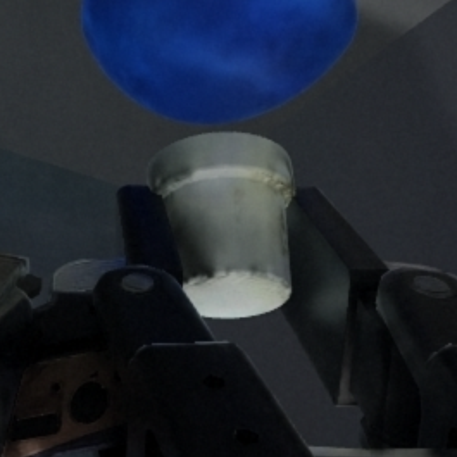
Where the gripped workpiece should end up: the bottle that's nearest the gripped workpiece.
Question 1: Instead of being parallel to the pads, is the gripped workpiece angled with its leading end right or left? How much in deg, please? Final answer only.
0.9° right
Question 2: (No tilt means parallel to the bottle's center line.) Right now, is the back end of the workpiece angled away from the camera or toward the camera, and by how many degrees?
Toward the camera, 1.7 degrees
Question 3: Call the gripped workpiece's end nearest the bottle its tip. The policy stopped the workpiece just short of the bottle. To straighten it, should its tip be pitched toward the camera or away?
Its tip should be pitched toward the camera.
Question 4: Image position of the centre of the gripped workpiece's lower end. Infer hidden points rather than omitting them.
(217, 168)
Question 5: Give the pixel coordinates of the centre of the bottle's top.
(220, 104)
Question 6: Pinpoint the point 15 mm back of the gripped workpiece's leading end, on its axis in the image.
(225, 243)
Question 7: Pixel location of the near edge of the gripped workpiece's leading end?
(218, 130)
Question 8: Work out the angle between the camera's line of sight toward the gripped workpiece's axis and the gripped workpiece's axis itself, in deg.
59.6
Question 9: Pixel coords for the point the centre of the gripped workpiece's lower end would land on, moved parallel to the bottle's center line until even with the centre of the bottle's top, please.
(219, 105)
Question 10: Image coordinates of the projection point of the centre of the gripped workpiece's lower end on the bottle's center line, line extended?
(218, 168)
